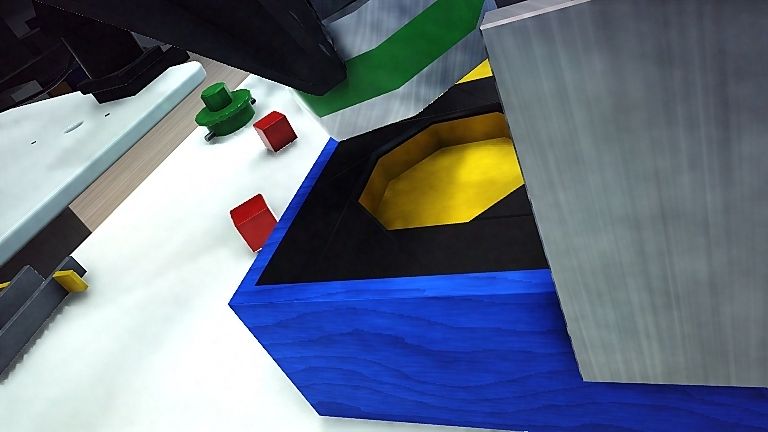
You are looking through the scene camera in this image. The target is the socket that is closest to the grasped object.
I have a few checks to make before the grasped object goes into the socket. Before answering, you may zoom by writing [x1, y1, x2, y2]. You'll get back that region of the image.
[230, 0, 590, 360]
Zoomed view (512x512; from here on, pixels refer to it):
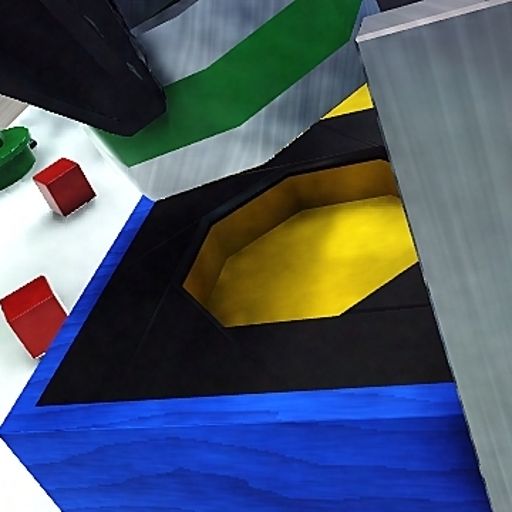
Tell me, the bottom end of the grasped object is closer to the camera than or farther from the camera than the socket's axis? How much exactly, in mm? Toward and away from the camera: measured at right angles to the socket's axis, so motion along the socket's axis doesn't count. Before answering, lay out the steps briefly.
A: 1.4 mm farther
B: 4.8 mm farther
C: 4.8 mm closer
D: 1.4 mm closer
Leading end at [244, 102], socket at [307, 227]
Gap along the axis ≈ 24.8 mm
Pushed straight in, it lands at [297, 235]
Its miss has a component of 4.4 px closer to the camera
Scale that way ≈ 3.16 px/mm
Offset = 4.4 / 3.16 = 1.4 mm
=> D
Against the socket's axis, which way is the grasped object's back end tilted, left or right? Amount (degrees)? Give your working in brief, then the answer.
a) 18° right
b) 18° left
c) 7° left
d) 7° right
Leading end at [244, 102]
10 mm back along its center line: [210, 42]
If it were straight, that would be at [219, 38]
The difference has a component of 9.5 px left
At about 7.22 px/mm, that's 9.5 / 7.22 = 1.3 mm
Its back end leans asin(1.3 / 10) = 7° that way, so its leading end points right
=> c
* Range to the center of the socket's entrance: 12.9 cm
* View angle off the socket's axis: 59°
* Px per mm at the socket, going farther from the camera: 3.1
